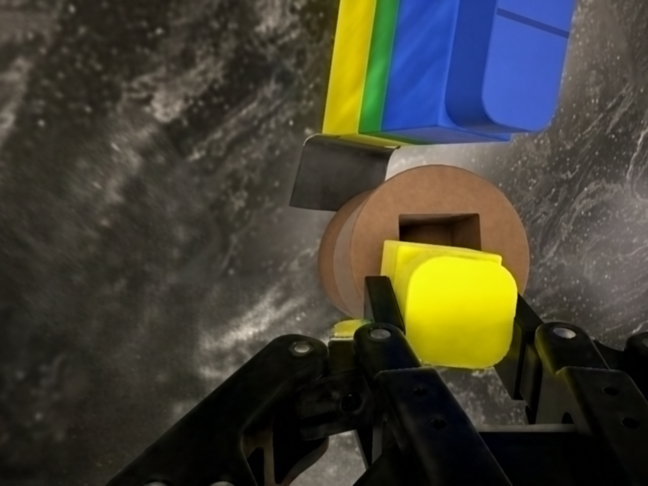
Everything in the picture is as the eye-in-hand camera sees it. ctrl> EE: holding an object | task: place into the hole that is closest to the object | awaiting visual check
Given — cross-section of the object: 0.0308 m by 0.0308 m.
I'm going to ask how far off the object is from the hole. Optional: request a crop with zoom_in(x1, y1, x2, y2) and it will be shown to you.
zoom_in(300, 120, 580, 400)
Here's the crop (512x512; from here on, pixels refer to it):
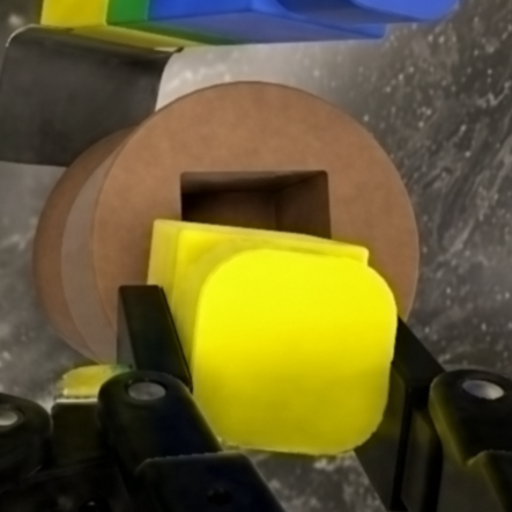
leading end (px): (222, 303)
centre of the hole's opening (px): (258, 247)
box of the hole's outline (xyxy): [179, 170, 336, 326]
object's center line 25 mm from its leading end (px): (248, 321)
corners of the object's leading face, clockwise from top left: (154, 218), (307, 234), (289, 386), (137, 371)
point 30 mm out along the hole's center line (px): (312, 233)
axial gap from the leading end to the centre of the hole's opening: 5.1 mm
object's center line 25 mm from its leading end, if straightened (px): (263, 299)
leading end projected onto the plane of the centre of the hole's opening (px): (215, 303)
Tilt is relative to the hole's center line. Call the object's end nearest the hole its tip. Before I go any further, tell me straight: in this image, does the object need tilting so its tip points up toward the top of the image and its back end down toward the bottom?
No
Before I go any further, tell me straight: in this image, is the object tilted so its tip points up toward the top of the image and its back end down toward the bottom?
Yes
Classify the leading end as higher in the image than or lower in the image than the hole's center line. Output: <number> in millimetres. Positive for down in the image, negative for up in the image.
9.9
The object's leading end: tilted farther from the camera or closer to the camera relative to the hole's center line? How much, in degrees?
7° farther
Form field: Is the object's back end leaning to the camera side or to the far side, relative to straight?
The back end leans 7° to the camera side.
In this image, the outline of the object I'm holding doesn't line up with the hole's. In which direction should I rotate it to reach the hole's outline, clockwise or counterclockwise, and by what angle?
Counterclockwise, 7°.
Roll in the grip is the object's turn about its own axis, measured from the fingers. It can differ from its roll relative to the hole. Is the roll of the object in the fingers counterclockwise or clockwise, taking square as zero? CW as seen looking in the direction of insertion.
clockwise
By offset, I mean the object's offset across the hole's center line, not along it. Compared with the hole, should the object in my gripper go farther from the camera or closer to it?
It should go farther from the camera.
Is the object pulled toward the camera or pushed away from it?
pulled
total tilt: 11°
